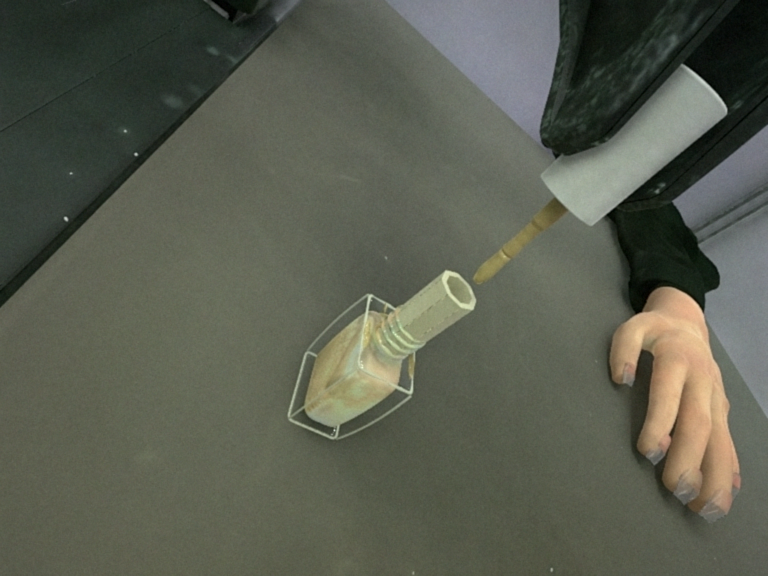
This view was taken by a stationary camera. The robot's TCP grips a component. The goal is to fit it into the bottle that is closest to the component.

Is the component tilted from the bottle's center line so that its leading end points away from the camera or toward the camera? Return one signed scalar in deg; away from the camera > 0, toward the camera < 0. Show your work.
If it were straight, the component would be seen about 64° from end-on
It's seen about 68° from end-on
Its rear end leans 68 - 64 = 4° away from the camera, so its leading end points toward the camera
Final answer: -4
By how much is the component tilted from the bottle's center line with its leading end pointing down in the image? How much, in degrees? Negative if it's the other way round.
5
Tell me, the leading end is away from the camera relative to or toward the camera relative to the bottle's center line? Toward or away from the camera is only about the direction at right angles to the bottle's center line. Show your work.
Leading end at [476, 280], bottle at [459, 289]
Gap along the axis ≈ 2.0 mm
Pushed straight in, it lands at [470, 285]
Its miss has a component of 11.4 px away from the camera
Scale that way ≈ 1.95 px/mm
Offset = 11.4 / 1.95 = 5.8 mm
Final answer: away
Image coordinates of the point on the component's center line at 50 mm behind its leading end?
[668, 108]
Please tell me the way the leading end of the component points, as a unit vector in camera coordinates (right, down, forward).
[-0.58, 0.62, 0.53]
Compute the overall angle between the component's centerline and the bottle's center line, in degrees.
6°
